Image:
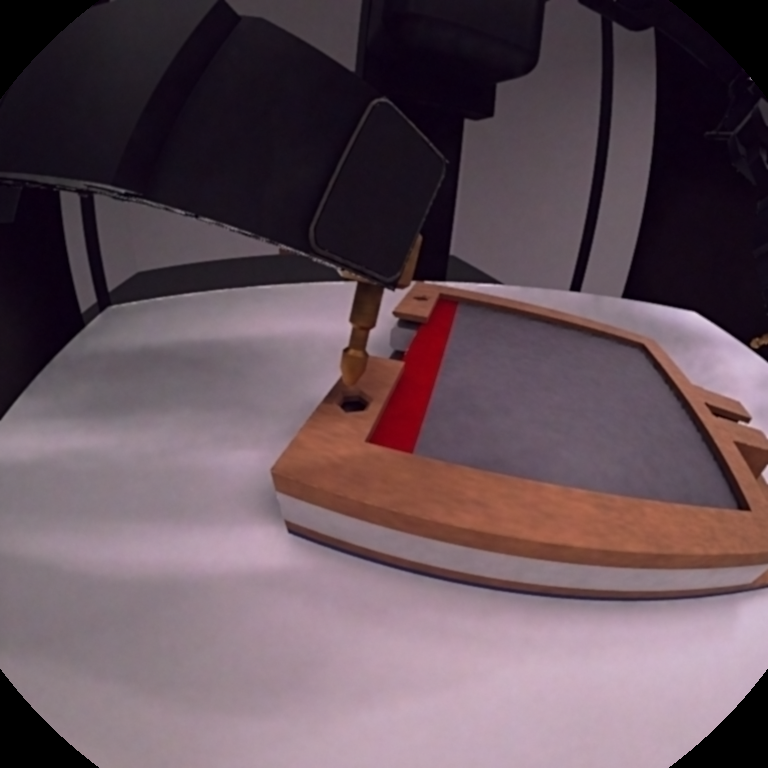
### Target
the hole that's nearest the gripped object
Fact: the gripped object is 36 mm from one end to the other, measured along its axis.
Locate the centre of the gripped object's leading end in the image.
(349, 384)
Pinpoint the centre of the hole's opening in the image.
(353, 400)
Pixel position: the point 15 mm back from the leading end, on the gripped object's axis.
(362, 320)
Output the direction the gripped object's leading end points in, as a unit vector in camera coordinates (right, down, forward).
[-0.23, 0.92, 0.32]
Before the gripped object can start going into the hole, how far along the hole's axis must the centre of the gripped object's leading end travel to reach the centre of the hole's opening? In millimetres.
7.5 mm
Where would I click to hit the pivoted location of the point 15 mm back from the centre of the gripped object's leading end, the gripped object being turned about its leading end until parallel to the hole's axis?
(349, 324)
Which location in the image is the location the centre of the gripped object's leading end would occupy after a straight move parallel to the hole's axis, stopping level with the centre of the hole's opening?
(349, 410)
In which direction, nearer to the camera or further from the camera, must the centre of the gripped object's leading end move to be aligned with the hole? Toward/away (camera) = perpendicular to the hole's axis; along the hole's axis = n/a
Further
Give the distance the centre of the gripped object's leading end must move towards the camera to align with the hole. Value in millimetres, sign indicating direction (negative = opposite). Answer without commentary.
-3.8
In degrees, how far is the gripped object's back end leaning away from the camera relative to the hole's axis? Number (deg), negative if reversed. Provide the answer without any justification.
13.7
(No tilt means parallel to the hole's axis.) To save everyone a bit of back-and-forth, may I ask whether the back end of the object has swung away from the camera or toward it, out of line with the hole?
Away
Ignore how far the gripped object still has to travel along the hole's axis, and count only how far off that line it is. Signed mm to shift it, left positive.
-1.1 mm
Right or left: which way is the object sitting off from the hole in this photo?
left
